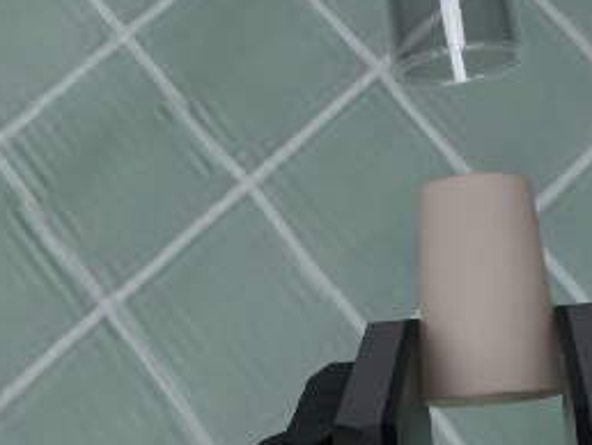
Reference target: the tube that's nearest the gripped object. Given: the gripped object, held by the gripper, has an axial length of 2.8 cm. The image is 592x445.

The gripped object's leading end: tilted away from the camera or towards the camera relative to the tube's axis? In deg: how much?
3.2 degrees away
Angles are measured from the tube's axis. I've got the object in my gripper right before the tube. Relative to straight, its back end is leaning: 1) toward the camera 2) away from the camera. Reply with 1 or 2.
1
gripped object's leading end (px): (475, 184)
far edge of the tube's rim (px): (462, 84)
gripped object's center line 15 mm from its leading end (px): (485, 296)
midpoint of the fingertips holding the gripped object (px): (493, 407)
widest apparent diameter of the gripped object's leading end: 113 px
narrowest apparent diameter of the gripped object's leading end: 25 px
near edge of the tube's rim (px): (458, 54)
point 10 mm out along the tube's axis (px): (472, 138)
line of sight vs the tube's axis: 75.5 degrees
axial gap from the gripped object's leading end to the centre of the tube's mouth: 16.3 mm
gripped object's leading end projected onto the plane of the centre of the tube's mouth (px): (456, 70)
